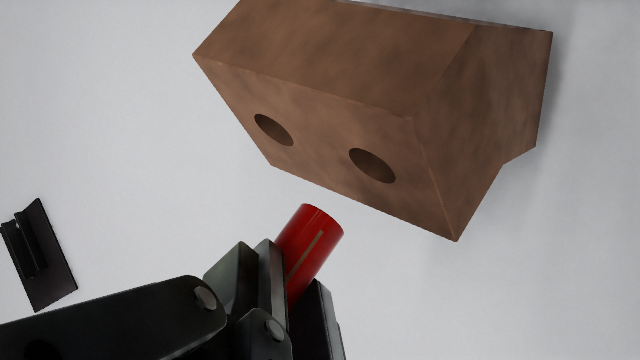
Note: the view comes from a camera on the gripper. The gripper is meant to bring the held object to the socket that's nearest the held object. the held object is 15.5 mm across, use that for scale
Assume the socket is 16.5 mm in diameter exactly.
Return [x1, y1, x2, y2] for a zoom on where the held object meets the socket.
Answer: [240, 150, 440, 350]
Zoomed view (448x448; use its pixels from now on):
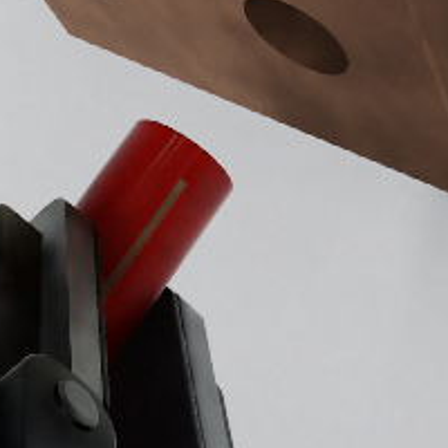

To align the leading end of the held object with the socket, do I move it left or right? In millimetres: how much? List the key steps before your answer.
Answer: Leading end at [185, 154], socket at [295, 35]
Gap along the axis ≈ 21.8 mm
Pushed straight in, it lands at [274, 27]
Its miss has a component of 22.1 px left
Scale that way ≈ 7.42 px/mm
Offset = 22.1 / 7.42 = 3.0 mm
So: 3.0 mm right

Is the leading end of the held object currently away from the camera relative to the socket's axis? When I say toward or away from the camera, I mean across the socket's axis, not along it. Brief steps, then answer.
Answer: Leading end at [185, 154], socket at [295, 35]
Gap along the axis ≈ 21.8 mm
Pushed straight in, it lands at [274, 27]
Its miss has a component of 5.2 px away from the camera
Scale that way ≈ 2.81 px/mm
Offset = 5.2 / 2.81 = 1.9 mm
So: yes
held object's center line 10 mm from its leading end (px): [141, 216]
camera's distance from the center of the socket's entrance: 17.2 cm
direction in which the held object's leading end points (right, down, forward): [0.56, -0.76, 0.32]
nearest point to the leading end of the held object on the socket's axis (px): [206, 165]
